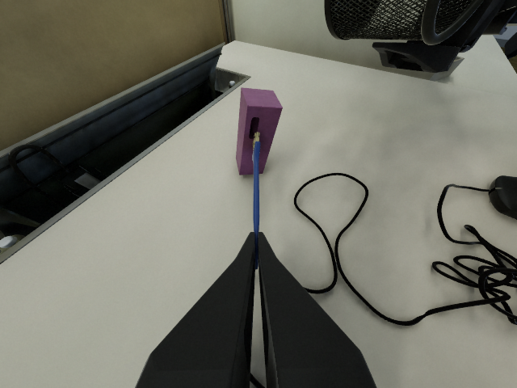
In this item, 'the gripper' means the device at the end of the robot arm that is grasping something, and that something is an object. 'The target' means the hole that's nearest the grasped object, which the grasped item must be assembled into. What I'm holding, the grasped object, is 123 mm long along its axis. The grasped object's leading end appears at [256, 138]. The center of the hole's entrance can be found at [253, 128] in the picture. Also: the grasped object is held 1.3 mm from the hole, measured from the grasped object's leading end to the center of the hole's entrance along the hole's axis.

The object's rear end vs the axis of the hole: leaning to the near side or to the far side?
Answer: Near side

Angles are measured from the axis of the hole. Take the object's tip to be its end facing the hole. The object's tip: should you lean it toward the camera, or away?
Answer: toward

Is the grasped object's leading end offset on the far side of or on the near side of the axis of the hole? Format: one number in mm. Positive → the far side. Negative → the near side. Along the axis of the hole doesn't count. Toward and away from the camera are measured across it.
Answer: +11.2

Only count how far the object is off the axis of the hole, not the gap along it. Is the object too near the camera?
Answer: No

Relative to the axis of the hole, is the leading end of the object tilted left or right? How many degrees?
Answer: Right, 12°

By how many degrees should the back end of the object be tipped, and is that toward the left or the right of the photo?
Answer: 12°, toward the right.

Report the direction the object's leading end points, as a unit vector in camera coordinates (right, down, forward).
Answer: [-0.01, -0.85, 0.53]

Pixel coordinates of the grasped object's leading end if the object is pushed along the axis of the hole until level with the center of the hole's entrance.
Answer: [255, 137]

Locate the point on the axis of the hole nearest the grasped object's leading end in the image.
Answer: [254, 129]
